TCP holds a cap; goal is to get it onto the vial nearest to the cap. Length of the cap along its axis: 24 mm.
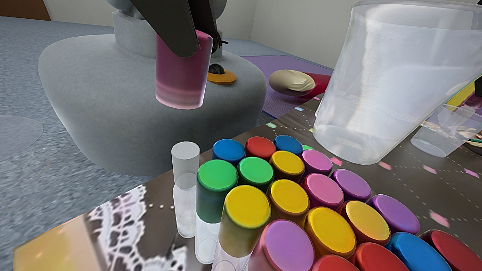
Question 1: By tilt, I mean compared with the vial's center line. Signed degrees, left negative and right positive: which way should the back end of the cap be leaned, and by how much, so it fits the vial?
-7°
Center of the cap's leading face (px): (180, 98)
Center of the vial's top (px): (185, 149)
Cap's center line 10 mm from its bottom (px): (182, 72)
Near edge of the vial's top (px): (186, 159)
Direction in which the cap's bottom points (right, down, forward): [-0.28, 0.80, 0.54]
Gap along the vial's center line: 25.4 mm
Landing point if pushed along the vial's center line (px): (182, 148)
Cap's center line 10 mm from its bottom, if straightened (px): (179, 72)
